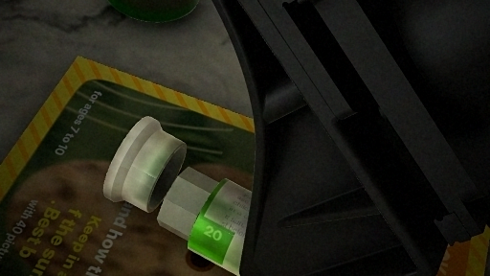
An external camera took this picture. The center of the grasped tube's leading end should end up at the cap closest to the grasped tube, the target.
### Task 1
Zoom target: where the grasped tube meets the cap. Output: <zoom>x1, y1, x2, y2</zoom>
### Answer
<zoom>40, 80, 230, 270</zoom>
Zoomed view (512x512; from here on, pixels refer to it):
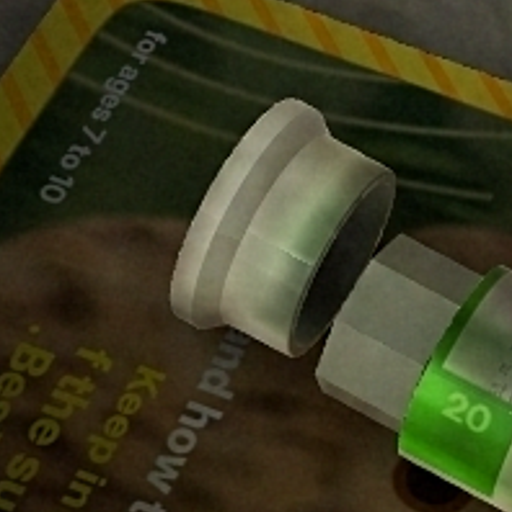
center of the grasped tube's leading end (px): (360, 312)
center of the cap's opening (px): (343, 264)
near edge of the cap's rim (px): (325, 253)
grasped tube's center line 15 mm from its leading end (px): (458, 364)
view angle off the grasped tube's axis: 78°
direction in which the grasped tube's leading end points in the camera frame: [-0.88, -0.45, 0.18]
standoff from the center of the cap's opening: 6 mm
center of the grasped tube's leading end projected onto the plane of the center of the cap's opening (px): (322, 291)
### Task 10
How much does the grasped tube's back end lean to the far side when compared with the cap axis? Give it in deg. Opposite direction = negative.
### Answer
-1
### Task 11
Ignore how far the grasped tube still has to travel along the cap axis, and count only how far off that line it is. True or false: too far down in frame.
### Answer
True
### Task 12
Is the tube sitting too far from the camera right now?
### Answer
No
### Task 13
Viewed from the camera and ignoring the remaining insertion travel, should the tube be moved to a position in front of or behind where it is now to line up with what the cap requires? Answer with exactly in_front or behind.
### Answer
behind
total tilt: 1°
